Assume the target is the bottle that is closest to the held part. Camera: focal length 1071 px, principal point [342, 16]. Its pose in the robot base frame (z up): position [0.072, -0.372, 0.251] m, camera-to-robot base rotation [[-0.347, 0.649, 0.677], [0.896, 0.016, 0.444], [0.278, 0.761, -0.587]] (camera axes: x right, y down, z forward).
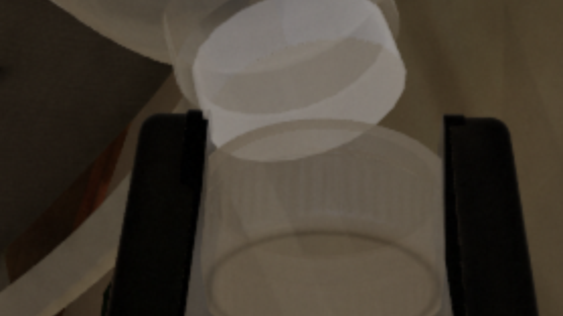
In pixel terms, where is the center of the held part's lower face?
[324, 194]
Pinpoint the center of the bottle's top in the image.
[307, 104]
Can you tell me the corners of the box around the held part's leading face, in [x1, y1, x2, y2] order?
[194, 117, 453, 259]
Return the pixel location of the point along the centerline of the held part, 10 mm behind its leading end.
[323, 279]
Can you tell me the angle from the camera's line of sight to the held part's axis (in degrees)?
57.4°
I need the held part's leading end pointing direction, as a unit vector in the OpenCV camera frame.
[0.00, -0.74, 0.67]
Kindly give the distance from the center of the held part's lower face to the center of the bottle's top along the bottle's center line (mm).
6 mm
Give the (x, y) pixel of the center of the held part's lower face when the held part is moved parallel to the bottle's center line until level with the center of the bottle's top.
[309, 146]
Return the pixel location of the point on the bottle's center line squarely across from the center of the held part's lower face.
[323, 154]
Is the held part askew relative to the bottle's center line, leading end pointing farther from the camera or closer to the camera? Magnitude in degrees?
farther, 6.8°
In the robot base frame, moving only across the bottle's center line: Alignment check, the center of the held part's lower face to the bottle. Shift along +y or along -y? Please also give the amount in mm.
-y, 3 mm
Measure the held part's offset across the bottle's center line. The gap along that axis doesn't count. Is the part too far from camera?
Yes
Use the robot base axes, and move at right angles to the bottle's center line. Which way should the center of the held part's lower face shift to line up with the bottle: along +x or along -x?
-x
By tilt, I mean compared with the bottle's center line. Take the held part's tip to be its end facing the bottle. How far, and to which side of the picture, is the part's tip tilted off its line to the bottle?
15.3° to the right
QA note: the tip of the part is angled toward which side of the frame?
Right
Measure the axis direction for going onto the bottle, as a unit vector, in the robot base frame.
[0.00, 0.00, -1.00]
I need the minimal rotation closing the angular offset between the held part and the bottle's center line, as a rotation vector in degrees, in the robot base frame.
[-17, -2, 0]
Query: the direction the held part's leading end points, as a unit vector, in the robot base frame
[-0.03, 0.29, -0.96]
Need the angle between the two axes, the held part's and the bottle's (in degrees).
16.7°
